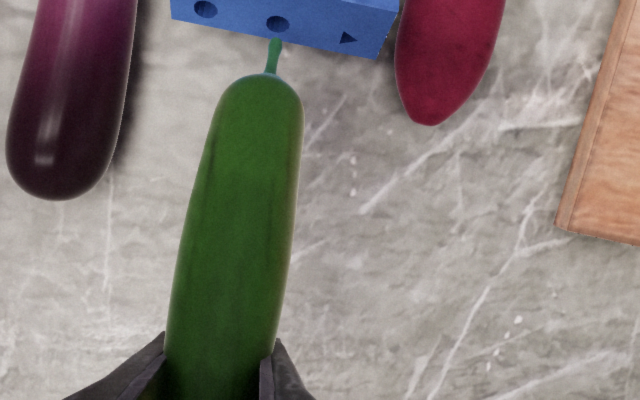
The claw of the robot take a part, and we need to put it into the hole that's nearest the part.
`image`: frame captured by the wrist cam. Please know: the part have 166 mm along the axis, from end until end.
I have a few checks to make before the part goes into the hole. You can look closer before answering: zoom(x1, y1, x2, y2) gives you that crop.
zoom(210, 0, 370, 160)
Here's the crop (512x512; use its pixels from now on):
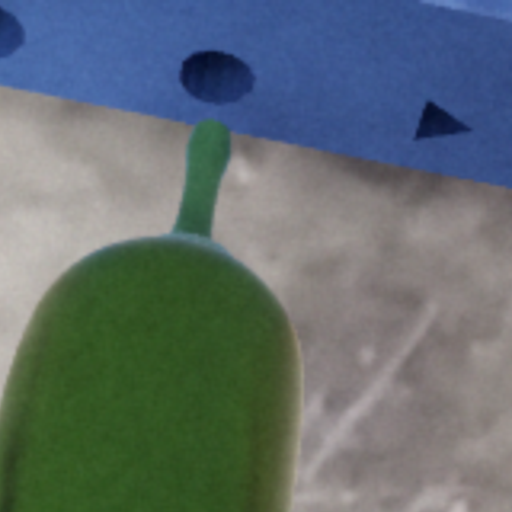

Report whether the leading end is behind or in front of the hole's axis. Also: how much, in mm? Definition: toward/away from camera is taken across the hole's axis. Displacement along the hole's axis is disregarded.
in front, 5 mm

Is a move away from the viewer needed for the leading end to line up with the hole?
yes

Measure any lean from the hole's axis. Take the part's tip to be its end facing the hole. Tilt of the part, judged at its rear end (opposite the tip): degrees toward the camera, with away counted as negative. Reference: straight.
15°

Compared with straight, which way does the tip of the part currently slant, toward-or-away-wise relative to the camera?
Away from the camera
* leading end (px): (211, 135)
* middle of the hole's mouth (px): (216, 78)
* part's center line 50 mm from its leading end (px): (152, 465)
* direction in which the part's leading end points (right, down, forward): [0.06, -0.78, 0.62]

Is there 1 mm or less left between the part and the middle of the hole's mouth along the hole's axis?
no
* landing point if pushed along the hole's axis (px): (224, 49)
